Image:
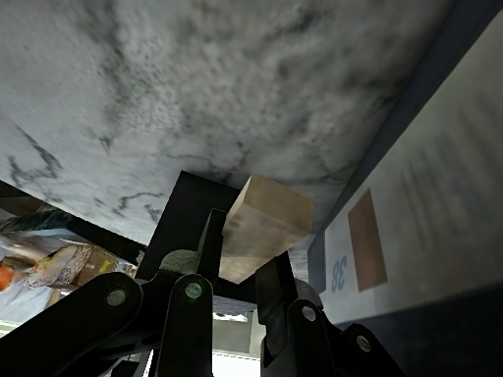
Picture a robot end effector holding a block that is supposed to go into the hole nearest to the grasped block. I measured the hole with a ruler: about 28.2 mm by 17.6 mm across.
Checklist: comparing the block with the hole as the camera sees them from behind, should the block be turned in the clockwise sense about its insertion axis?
No
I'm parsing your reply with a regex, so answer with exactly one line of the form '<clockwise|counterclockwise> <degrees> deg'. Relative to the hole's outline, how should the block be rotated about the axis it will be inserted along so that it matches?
counterclockwise 8 deg
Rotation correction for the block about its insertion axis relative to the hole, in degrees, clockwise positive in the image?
-8
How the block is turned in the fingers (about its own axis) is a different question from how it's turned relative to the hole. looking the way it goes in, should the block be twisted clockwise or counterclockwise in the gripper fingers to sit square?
counterclockwise
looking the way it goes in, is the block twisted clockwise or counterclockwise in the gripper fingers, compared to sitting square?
clockwise
